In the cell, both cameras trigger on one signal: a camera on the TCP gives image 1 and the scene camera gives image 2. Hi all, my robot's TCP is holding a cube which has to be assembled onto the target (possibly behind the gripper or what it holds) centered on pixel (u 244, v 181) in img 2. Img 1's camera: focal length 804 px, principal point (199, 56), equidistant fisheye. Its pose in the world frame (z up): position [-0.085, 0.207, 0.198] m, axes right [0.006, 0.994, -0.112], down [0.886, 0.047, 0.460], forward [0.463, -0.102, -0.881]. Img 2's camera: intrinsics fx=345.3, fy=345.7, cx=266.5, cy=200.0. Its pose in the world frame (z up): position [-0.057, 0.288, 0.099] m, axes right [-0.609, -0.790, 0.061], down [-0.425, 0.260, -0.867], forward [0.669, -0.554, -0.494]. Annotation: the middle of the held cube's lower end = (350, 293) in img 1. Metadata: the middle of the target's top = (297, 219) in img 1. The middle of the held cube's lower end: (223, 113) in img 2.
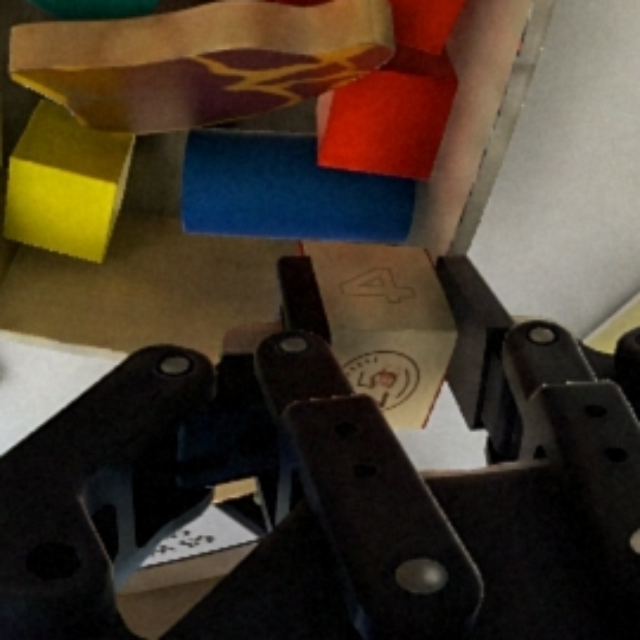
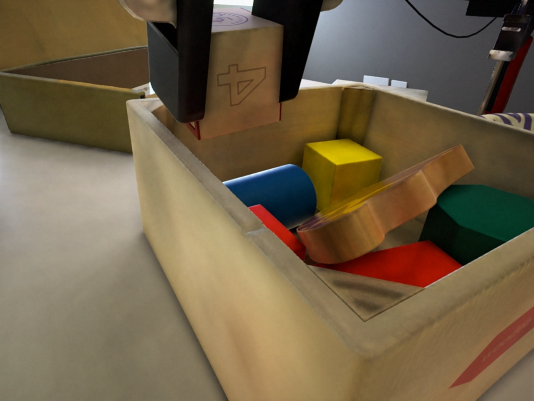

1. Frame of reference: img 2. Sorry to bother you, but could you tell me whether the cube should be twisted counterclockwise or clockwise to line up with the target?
Counterclockwise
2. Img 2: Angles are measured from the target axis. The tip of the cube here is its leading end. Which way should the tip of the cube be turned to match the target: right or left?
Left
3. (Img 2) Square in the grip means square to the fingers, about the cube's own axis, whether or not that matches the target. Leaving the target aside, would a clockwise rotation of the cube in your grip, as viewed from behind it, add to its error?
Yes
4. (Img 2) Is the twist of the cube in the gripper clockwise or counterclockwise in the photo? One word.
clockwise
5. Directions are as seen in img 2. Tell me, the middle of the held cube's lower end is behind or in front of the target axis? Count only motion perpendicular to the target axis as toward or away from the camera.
In front
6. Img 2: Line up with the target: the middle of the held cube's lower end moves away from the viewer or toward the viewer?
Away
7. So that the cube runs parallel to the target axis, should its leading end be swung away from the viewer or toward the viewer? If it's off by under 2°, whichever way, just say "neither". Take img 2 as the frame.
Toward
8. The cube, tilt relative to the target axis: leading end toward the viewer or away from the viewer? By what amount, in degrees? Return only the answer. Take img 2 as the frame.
Away, 9°
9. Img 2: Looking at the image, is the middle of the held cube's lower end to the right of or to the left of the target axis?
Left
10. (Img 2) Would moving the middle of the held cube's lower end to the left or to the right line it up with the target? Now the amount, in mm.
Right, 8 mm
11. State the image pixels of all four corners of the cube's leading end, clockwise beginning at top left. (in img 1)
(297, 238), (426, 246), (396, 342), (276, 337)
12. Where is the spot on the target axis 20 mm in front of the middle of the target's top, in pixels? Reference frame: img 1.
(295, 271)
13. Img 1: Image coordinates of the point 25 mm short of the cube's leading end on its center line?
(369, 367)
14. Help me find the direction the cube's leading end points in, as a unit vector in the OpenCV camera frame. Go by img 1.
[0.00, -0.36, 0.93]
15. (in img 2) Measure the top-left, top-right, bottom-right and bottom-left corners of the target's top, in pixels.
(169, 194), (291, 161), (307, 170), (182, 206)
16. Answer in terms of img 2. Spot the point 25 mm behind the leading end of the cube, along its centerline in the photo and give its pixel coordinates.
(219, 35)
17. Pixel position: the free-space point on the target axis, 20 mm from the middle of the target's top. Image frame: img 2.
(246, 134)
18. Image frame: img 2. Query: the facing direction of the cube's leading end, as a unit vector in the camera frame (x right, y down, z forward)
[-0.04, 0.78, 0.63]
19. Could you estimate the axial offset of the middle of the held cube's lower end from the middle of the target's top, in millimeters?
31 mm
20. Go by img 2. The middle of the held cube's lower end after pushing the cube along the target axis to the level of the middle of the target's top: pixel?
(223, 192)
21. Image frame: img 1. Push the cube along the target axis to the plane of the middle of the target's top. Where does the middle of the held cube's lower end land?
(345, 211)
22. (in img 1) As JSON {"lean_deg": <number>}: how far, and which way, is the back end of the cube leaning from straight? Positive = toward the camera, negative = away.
{"lean_deg": 6}
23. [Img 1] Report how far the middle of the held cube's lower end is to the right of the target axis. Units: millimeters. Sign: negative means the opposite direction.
+13
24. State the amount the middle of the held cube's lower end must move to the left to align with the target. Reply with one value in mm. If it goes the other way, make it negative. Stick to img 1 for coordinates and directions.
+13
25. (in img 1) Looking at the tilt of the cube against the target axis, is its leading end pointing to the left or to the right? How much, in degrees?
Left, 7°
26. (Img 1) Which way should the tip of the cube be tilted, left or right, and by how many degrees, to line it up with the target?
Right, 7 degrees
